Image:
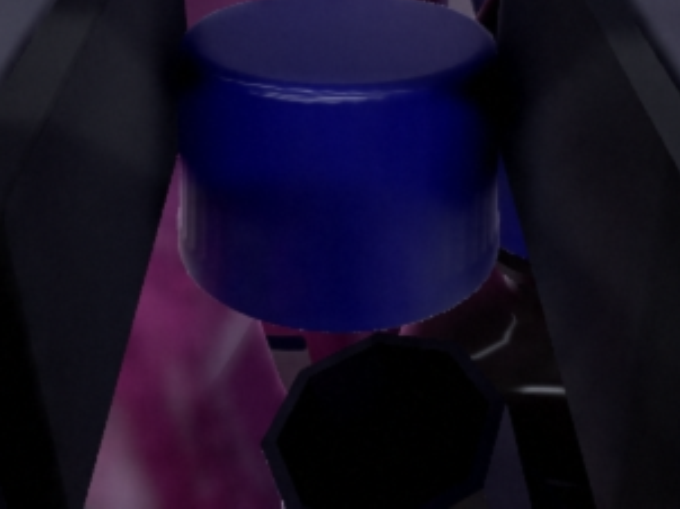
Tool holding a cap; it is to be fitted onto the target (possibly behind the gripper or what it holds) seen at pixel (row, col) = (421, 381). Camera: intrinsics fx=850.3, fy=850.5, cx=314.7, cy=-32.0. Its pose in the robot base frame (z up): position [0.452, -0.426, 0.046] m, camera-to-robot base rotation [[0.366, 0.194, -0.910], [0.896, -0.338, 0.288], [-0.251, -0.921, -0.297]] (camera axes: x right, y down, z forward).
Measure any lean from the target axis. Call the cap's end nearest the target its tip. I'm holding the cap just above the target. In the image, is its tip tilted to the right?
No
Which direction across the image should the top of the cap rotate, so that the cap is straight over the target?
Left
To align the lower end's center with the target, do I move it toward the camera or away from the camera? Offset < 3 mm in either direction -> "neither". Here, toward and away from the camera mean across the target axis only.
Toward
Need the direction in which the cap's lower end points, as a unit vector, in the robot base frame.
[-0.03, -0.25, -0.97]
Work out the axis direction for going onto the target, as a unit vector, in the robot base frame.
[0.00, 0.00, -1.00]
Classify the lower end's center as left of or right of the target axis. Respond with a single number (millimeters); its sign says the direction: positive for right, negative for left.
1.1
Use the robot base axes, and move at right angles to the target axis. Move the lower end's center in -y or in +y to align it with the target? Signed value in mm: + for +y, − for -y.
-1.9
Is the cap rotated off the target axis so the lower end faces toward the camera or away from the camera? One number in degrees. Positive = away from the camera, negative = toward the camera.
-2
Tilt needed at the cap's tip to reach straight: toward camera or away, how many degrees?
Away, 2°
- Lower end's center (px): (337, 231)
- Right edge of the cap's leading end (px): (489, 218)
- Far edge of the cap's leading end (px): (314, 159)
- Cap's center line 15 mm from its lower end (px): (337, 75)
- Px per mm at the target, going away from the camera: 8.7
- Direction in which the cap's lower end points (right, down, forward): [0.01, 0.97, 0.24]
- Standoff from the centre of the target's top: 18.3 mm
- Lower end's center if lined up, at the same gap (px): (333, 259)
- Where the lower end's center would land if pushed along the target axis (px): (383, 387)
